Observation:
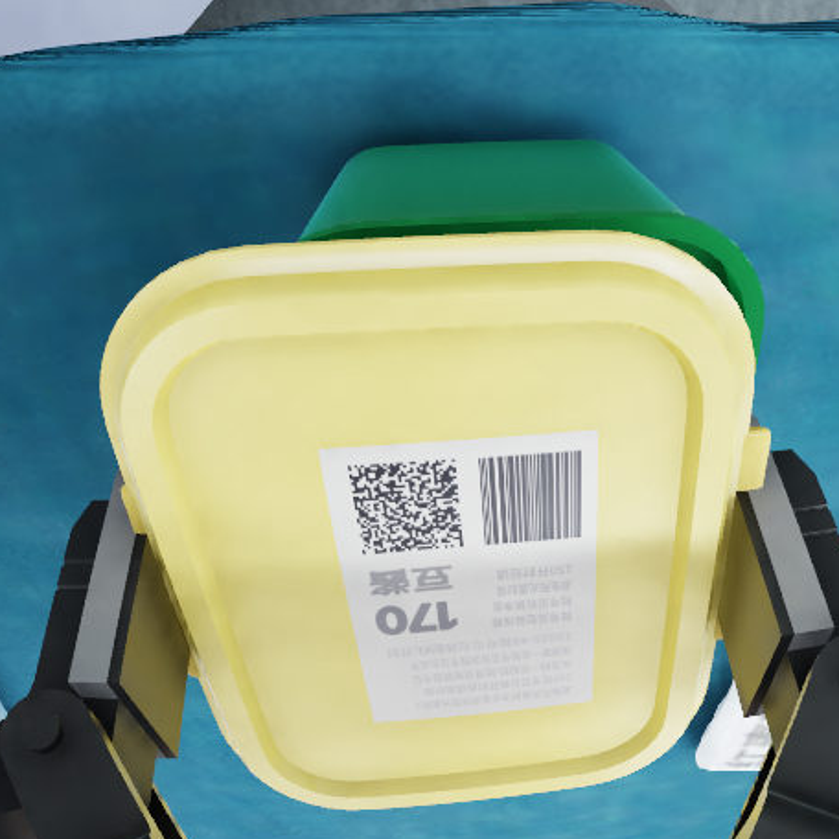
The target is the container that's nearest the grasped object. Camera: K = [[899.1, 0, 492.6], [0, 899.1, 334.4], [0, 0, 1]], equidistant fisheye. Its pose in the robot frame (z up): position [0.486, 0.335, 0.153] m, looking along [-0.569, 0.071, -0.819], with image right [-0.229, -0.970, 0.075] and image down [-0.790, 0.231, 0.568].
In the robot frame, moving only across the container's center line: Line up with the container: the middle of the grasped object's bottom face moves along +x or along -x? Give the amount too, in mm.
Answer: 8.3 mm -x

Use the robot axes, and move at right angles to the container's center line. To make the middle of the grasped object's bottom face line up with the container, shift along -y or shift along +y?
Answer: -y

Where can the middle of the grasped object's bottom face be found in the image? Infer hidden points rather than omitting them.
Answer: [450, 583]

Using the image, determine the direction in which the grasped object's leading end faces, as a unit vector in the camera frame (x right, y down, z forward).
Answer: [-0.07, -0.46, 0.89]

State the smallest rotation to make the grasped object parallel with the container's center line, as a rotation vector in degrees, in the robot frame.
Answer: [-1, -7, 0]

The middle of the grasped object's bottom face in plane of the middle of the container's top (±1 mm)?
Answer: no

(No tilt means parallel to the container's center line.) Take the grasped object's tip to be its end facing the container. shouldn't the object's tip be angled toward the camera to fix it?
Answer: yes

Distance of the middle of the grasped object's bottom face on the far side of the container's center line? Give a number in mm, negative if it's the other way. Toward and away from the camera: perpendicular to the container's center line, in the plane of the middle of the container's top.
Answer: -6.6

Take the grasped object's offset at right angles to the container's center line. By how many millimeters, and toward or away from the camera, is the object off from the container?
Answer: 6.6 mm toward the camera.

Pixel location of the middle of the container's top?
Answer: [514, 487]

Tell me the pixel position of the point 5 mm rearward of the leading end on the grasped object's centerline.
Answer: [451, 609]

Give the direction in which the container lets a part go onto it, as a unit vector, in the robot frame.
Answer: [0.00, 0.00, -1.00]

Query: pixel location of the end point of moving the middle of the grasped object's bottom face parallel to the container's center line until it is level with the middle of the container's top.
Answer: [443, 463]
